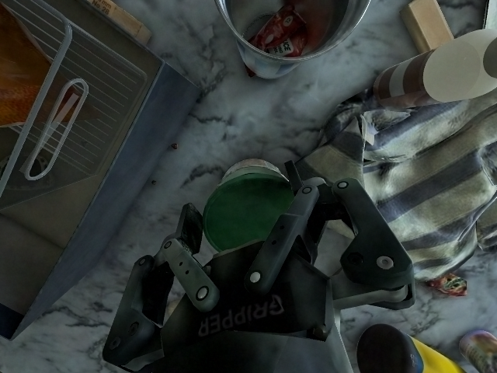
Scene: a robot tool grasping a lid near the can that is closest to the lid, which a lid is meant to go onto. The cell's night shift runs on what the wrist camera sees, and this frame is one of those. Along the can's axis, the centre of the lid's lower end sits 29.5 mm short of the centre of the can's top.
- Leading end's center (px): (256, 220)
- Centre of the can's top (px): (254, 208)
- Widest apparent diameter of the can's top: 87 px
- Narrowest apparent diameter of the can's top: 83 px
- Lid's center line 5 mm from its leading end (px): (256, 224)
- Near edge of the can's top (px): (250, 165)
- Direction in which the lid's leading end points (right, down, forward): [-0.02, -0.51, 0.86]
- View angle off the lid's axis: 39°
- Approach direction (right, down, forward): [0.00, -0.23, 0.97]
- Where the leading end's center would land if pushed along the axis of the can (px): (255, 209)
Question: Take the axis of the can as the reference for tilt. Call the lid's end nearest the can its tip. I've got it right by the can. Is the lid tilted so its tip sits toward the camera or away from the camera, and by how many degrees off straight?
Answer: Tip toward the camera, 17°
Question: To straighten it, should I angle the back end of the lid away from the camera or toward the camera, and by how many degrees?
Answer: Toward the camera, 17 degrees
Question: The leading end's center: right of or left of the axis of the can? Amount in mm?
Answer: Right, 0.6 mm
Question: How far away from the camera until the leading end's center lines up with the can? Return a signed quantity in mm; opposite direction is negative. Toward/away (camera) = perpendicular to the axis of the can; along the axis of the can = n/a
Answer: -0.9
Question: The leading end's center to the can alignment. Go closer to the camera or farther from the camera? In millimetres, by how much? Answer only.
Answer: Closer, 0.9 mm
